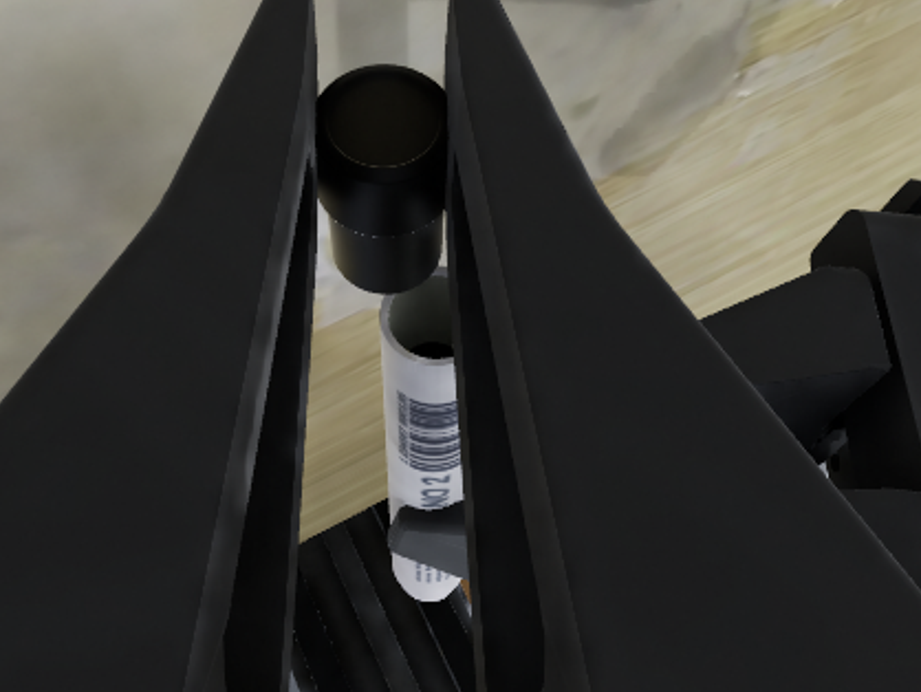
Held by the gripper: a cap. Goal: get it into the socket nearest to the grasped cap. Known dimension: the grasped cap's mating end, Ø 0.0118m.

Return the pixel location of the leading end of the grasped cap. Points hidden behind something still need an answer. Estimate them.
[387, 248]

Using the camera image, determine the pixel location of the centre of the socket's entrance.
[436, 314]

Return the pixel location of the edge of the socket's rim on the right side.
[485, 313]

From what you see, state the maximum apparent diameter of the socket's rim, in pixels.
98

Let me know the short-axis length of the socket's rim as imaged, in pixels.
86

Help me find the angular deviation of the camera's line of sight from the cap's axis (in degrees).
29

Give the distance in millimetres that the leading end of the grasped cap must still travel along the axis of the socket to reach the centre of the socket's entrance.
22.1 mm

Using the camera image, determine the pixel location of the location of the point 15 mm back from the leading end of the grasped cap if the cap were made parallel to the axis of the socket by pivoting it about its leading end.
[384, 168]

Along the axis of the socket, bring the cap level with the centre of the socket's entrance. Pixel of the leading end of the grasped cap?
[390, 341]

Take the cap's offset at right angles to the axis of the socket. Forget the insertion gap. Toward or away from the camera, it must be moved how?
Away from the camera

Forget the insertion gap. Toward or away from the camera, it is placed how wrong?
Too much toward the camera

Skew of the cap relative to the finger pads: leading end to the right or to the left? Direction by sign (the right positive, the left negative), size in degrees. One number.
1

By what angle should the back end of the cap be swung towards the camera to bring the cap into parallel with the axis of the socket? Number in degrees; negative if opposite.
-2

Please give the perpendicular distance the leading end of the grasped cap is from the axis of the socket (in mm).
6.8
